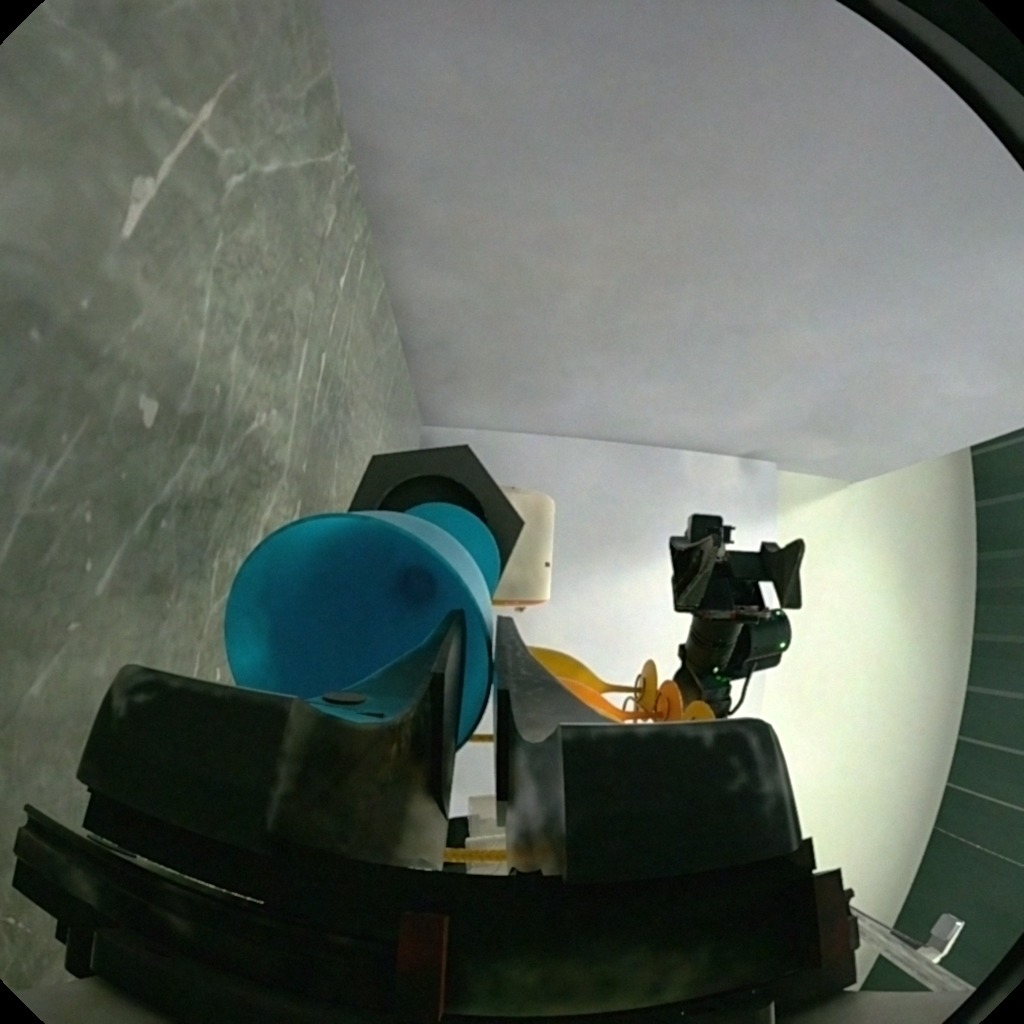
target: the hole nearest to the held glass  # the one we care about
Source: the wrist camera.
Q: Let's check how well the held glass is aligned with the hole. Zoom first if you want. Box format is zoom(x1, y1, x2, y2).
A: zoom(220, 390, 570, 740)
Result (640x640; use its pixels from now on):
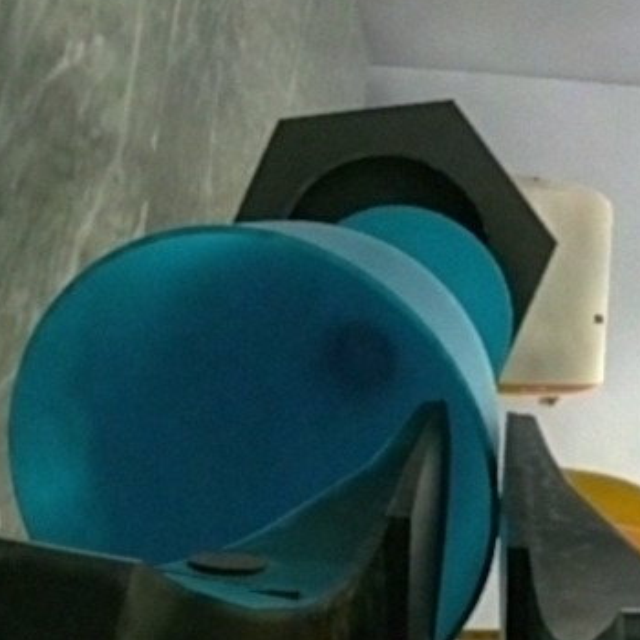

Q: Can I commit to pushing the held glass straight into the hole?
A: No. Swing the held glass's back end 5 degrees to the right and 6 degrees toward the top of the picture, pivoting on its leading end. Shift the held glass 7.6 mm to the left and 19.1 mm toward the top of the picture. Then push it straight in.
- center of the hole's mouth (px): (379, 262)
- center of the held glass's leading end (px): (398, 319)
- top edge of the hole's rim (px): (380, 151)
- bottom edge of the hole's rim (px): (380, 372)
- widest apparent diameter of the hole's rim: 222 px
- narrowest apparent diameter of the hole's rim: 218 px
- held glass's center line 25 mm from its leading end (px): (385, 332)
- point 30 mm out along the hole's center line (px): (369, 262)
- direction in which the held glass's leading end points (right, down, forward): [0.01, -0.06, 1.00]

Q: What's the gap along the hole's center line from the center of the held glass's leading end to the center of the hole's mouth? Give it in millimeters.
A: Can't tell exactly when looking along the axis: probably 0 to 23 mm. A look from the side would help.
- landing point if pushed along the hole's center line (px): (401, 317)
